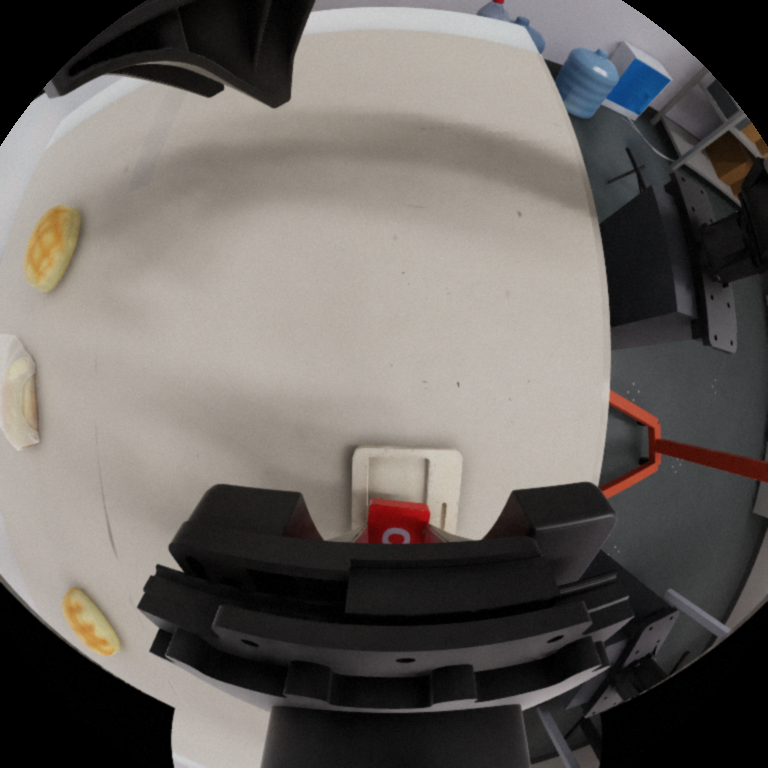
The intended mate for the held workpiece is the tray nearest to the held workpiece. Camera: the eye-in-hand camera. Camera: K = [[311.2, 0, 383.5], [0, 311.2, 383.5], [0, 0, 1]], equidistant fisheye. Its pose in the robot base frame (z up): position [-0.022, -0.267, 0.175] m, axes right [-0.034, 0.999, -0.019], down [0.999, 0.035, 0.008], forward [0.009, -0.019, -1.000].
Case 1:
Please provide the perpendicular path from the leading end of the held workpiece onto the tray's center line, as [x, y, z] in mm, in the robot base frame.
[-2.7, 0.2, 0.0]

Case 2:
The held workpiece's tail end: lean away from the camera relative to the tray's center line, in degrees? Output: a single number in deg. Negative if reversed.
0

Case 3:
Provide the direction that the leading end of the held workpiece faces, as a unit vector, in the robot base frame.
[0.00, 0.01, -1.00]

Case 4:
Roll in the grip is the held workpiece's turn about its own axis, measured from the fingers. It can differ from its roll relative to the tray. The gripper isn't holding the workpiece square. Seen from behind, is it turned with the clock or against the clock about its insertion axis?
It's turned with the clock.

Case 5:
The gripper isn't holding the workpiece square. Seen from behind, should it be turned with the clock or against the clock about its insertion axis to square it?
It should be turned against the clock.

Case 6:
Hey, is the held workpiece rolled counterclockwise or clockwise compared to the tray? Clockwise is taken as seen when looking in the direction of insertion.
clockwise

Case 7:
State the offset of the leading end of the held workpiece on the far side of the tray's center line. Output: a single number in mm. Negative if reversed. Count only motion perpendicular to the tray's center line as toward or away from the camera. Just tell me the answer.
2.7

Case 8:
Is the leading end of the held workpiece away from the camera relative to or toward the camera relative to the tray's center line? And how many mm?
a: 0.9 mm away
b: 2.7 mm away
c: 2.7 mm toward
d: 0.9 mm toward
b

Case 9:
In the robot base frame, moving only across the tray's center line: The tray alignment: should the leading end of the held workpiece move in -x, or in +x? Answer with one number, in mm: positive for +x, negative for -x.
-2.7

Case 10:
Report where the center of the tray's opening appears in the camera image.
(396, 514)

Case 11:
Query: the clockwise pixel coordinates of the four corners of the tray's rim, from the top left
(367, 456), (430, 458), (421, 564), (365, 562)

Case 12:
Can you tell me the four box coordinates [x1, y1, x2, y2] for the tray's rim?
[365, 456, 430, 564]

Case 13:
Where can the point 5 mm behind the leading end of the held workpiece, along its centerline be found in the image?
(396, 530)

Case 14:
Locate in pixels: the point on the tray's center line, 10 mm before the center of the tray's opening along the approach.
(396, 522)

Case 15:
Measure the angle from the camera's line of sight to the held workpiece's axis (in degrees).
27°

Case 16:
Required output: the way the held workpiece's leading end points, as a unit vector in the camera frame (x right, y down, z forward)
[0.03, -0.01, 1.00]

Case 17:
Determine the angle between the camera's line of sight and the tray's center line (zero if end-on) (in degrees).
25°

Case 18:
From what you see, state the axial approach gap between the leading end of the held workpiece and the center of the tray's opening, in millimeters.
10.2 mm

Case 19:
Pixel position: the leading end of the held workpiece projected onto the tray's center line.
(396, 522)

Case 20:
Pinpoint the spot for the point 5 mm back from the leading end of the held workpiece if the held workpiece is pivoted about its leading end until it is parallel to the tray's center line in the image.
(396, 530)

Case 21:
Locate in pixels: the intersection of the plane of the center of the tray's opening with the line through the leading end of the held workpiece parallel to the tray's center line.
(395, 519)

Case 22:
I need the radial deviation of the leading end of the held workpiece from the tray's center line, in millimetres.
2.7 mm
